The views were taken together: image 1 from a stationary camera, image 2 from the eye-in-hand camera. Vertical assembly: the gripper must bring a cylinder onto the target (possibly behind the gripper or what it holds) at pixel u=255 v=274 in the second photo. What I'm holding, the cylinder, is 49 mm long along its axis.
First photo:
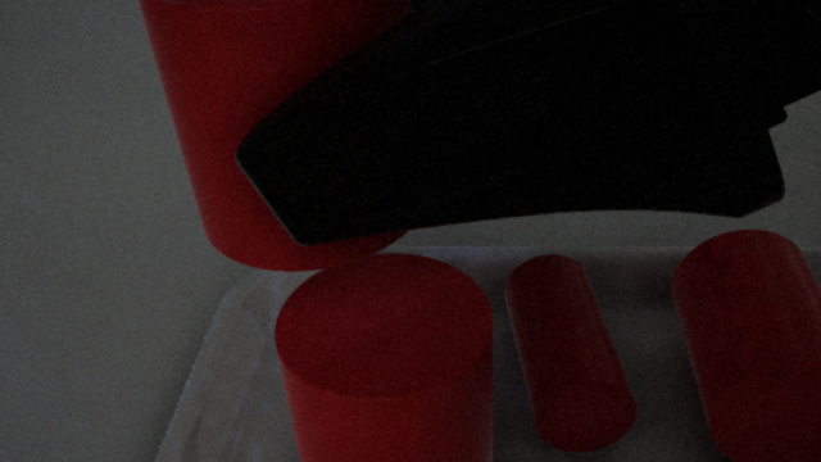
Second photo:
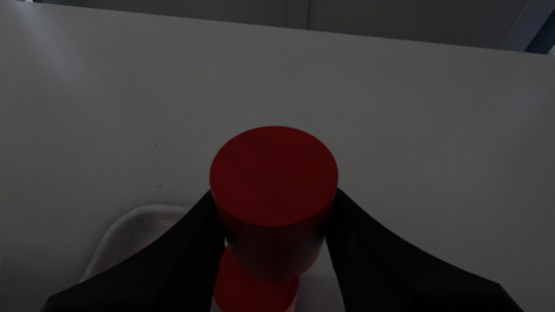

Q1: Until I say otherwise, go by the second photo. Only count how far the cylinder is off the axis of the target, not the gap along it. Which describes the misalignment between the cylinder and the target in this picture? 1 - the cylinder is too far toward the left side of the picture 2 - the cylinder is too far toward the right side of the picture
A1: 2
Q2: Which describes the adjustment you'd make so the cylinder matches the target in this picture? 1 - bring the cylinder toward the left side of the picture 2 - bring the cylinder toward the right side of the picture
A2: 1
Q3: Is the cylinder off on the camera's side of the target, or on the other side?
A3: the other side
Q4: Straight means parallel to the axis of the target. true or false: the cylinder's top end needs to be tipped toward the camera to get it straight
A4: true
